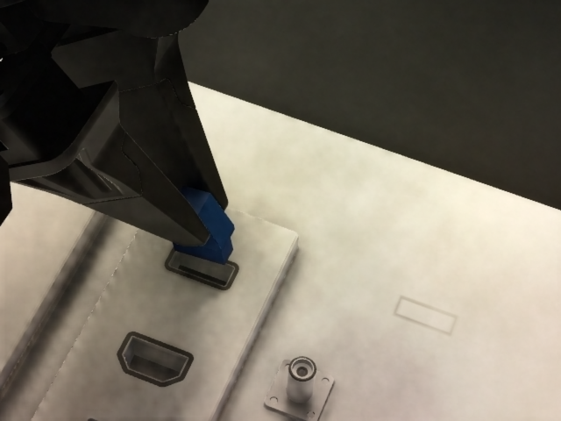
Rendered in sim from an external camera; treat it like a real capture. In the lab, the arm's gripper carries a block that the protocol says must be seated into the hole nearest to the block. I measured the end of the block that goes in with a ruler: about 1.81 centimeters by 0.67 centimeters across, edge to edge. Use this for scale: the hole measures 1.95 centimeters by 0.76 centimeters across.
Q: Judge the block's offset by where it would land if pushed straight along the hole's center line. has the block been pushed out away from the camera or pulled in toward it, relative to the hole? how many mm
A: pushed out away from the camera, 3.0 mm
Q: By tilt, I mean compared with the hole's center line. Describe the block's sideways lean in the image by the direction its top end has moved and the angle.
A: Left, 9°
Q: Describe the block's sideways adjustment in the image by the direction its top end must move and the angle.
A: Right, 9°
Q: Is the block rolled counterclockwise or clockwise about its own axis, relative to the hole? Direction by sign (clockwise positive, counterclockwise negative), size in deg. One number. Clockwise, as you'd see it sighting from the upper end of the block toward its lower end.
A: 2
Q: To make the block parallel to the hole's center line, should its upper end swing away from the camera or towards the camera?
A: towards
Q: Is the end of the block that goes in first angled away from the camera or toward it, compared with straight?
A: toward
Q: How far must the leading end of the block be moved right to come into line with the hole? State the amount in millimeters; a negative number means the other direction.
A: -0.7
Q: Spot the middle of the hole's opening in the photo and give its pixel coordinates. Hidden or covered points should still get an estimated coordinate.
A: x=201, y=266
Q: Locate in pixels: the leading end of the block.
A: x=204, y=249
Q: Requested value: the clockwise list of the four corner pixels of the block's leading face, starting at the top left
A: x=183, y=234, x=233, y=249, x=224, y=265, x=174, y=250
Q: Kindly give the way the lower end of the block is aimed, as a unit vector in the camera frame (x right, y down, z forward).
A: [0.12, 0.62, 0.78]
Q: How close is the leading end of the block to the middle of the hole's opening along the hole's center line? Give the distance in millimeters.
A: 5.2 mm
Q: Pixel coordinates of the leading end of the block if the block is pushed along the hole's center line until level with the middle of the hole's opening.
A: x=204, y=258
